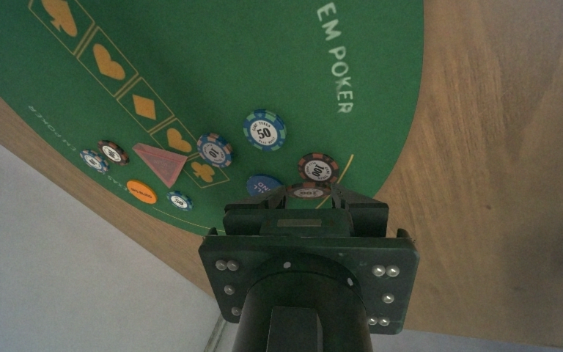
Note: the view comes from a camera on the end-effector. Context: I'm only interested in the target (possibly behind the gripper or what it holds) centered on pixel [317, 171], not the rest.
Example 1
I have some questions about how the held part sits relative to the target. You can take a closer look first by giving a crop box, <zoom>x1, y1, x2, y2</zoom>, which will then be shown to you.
<zoom>270, 150, 370, 250</zoom>
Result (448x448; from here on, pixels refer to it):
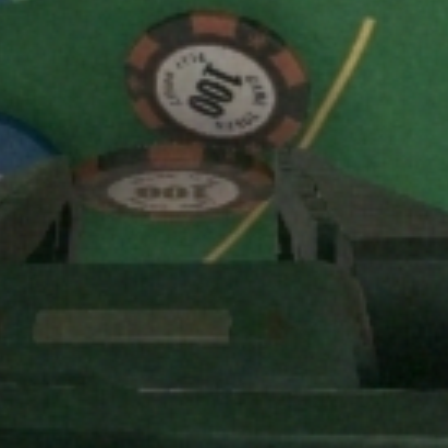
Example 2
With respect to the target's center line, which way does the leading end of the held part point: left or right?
Left
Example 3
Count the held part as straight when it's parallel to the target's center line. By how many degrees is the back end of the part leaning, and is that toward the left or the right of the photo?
17°, toward the right.
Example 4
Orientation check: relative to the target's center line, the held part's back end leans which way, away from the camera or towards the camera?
Away
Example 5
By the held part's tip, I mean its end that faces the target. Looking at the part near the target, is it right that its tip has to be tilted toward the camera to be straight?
No
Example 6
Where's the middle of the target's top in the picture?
(213, 93)
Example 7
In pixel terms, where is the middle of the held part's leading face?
(172, 177)
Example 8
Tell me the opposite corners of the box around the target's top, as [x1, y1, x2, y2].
[123, 17, 309, 160]
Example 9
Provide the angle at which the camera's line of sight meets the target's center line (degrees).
42°
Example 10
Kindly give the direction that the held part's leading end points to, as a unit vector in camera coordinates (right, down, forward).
[0.03, -0.93, 0.37]
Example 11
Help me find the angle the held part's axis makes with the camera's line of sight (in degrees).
72°
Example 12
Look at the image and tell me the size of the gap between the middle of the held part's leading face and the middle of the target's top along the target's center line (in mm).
26.1 mm
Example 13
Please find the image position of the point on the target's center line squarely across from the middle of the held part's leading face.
(188, 179)
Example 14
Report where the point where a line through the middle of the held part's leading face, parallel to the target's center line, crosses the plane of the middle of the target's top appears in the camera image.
(199, 91)
